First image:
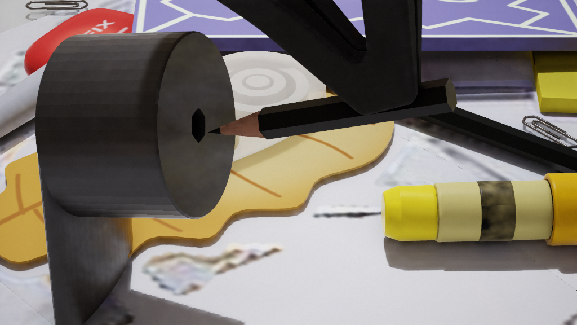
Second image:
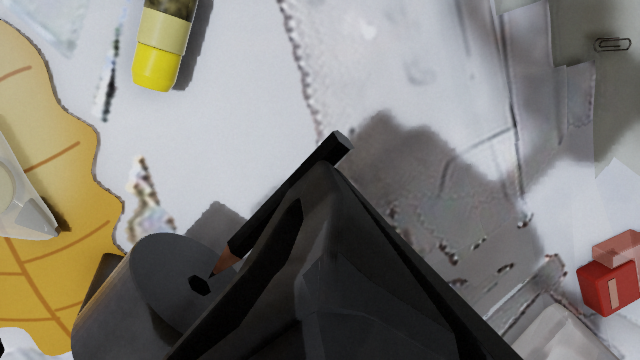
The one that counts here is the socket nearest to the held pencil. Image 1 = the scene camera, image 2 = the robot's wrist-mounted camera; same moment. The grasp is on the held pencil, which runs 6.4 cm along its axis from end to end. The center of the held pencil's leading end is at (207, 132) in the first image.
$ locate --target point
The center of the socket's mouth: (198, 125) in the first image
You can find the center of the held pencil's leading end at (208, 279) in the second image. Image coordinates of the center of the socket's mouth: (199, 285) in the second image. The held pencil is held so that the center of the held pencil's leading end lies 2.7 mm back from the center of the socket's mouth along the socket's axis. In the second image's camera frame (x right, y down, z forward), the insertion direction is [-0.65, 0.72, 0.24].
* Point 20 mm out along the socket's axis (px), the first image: (272, 125)
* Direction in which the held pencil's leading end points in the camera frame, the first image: [-0.90, 0.13, 0.43]
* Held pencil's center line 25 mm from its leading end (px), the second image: (255, 230)
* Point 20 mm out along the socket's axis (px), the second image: (237, 241)
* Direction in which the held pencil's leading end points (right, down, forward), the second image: [-0.65, 0.66, 0.38]
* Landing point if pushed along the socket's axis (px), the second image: (203, 284)
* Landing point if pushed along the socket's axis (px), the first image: (197, 132)

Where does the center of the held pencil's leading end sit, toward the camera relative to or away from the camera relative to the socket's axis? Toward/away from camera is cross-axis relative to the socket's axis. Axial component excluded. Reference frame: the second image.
Away

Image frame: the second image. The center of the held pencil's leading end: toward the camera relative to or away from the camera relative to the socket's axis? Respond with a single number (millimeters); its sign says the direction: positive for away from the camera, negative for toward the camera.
1.7

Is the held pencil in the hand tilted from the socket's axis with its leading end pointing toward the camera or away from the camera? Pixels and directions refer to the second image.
Away

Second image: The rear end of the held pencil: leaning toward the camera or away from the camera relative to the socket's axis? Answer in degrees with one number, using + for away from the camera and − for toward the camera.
-8

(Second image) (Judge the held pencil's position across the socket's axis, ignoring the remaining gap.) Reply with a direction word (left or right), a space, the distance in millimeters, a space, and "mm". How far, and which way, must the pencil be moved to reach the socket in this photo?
left 0.8 mm

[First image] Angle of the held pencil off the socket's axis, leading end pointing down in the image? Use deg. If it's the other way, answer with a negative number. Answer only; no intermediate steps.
8

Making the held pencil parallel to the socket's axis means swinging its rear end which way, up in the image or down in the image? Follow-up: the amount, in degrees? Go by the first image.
8° down
